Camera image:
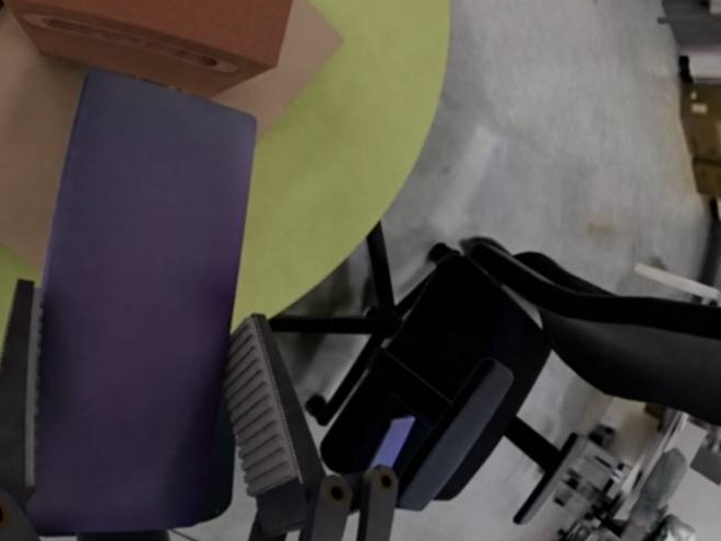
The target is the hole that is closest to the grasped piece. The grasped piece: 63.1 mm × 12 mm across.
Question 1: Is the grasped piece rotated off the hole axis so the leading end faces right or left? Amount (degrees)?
Left, 3°

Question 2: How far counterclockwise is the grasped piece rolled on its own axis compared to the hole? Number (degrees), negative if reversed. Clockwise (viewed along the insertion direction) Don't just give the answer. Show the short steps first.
Across its leading end, its midline runs from [89, 68] to [251, 117]
Matched to the hole, that would run from [88, 74] to [257, 113]
So it's rolled about 9° clockwise
=> -9

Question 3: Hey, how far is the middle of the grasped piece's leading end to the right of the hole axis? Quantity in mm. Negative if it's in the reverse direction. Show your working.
Leading end at [175, 92], hole at [130, 40]
Gap along the axis ≈ 15.0 mm
Pushed straight in, it lands at [186, 52]
Its miss has a component of 57.2 px right
Scale that way ≈ 2.87 px/mm
Offset = 57.2 / 2.87 = 19.9 mm
=> 19.9

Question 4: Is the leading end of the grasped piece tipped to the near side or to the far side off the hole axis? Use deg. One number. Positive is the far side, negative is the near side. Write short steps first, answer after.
If it were straight, the grasped piece would be seen about 80° from end-on
It's seen about 64° from end-on
Its tail end leans 80 - 64 = 16° to the near side, so its leading end points to the far side
=> 16

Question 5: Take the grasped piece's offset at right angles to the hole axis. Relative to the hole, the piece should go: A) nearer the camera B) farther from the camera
B

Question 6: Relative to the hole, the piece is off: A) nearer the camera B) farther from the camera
A

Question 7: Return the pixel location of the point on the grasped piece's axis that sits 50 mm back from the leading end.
[151, 235]

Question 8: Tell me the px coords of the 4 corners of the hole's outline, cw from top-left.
[40, 16], [221, 61], [212, 68], [45, 26]

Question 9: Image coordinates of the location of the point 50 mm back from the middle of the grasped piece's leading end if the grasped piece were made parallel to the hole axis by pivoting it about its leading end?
[140, 232]
